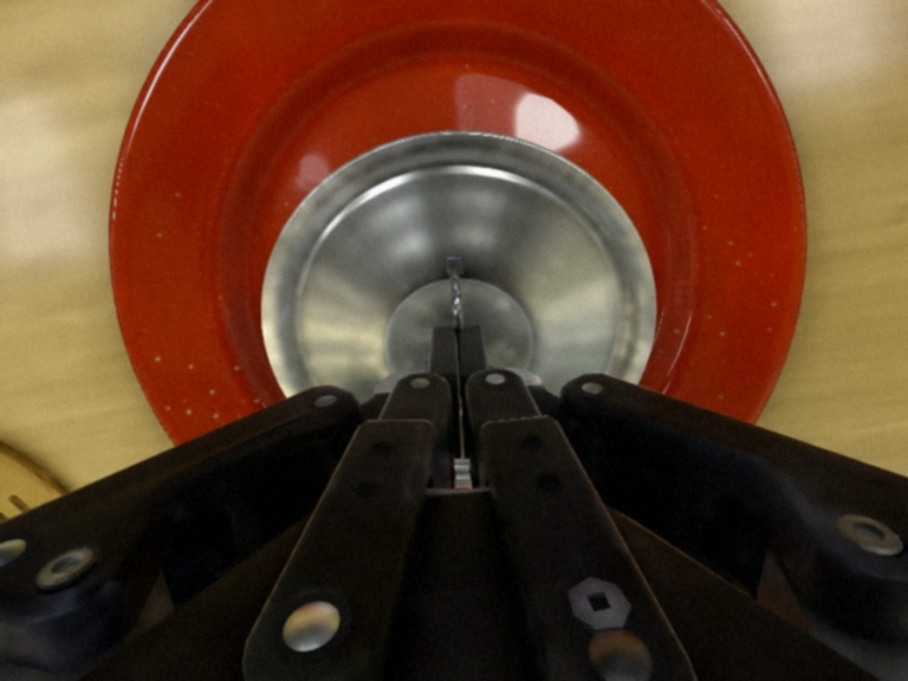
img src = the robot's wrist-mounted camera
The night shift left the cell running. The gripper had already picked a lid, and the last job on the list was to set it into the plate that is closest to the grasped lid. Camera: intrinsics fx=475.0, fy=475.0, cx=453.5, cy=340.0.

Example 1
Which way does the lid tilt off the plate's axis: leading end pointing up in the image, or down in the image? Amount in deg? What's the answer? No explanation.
Up, 16°
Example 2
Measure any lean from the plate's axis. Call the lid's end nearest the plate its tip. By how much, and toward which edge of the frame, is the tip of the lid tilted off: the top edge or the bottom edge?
16° toward the top edge
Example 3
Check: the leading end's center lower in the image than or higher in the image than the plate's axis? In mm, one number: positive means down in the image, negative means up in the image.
+13.1
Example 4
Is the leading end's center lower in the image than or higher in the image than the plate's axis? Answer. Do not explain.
Lower
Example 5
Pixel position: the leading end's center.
(458, 335)
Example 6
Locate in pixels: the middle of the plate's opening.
(457, 287)
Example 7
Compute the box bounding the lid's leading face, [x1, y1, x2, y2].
[287, 157, 627, 463]
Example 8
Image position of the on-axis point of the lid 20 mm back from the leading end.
(459, 366)
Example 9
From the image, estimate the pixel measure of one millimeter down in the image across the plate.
2.7
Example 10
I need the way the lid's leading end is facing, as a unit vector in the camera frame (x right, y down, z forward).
[-0.01, -0.46, 0.89]
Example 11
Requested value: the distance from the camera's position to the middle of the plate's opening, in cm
17.6 cm
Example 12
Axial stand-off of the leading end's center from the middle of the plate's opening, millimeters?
Unclear when looking along the axis: about 22 to 40 mm. A side view would settle it.
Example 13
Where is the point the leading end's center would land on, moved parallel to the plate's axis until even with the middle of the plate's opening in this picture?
(457, 322)
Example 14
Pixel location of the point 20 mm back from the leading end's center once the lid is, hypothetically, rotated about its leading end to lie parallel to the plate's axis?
(458, 347)
